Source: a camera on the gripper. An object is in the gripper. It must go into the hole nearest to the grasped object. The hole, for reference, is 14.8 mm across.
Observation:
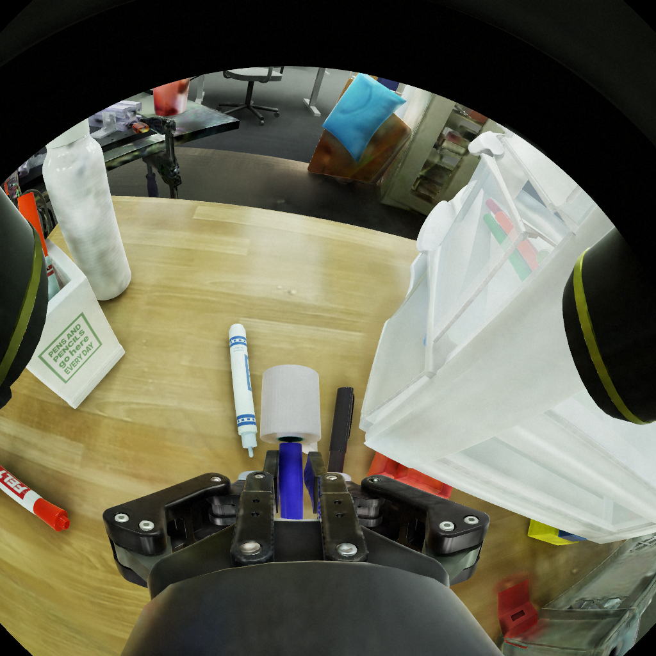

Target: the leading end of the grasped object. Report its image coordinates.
[290, 444]

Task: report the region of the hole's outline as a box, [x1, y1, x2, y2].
[278, 436, 302, 441]

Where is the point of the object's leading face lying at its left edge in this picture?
[279, 444]

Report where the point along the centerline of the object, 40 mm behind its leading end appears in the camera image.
[291, 510]

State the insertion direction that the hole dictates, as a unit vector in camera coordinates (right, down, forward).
[-0.05, -0.83, 0.55]

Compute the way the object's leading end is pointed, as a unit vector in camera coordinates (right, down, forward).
[-0.05, -0.83, 0.55]

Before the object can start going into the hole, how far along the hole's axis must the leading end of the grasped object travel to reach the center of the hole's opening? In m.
0.0024 m

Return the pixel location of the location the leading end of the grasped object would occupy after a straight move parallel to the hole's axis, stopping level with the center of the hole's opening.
[290, 440]

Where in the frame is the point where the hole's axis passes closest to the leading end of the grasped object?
[290, 443]

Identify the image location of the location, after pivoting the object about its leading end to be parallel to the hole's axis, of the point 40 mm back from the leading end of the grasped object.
[291, 510]

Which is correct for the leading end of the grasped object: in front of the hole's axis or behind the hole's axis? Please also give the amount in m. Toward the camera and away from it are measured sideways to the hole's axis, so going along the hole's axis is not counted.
Hard to tell from this view: probably between 0.0060 m in front and 0.0060 m behind. I'd look again from closer, or from another side.
